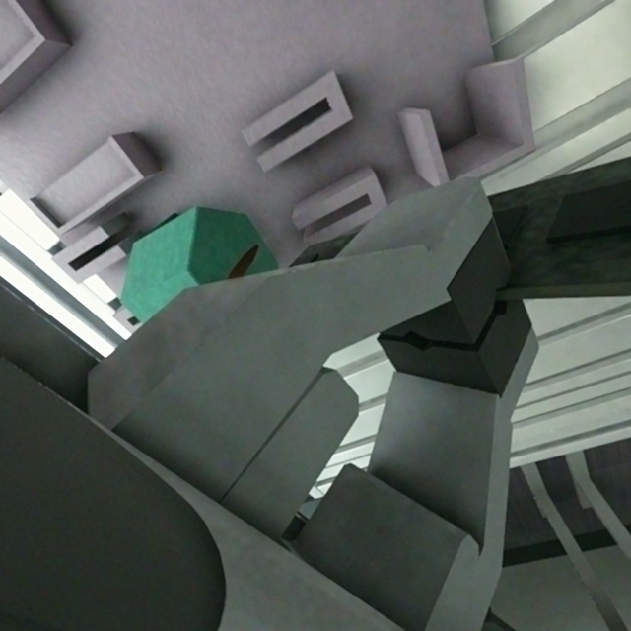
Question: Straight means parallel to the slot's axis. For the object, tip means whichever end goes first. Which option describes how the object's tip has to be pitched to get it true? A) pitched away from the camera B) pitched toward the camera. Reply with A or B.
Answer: B

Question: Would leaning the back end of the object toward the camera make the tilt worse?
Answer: Yes

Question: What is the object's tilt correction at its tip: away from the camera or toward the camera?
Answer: The tip needs 26.2° toward the camera.

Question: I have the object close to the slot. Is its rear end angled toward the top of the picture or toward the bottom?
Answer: Bottom

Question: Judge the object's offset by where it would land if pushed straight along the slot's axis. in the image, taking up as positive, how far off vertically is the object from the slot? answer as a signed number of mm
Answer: -7.9 mm
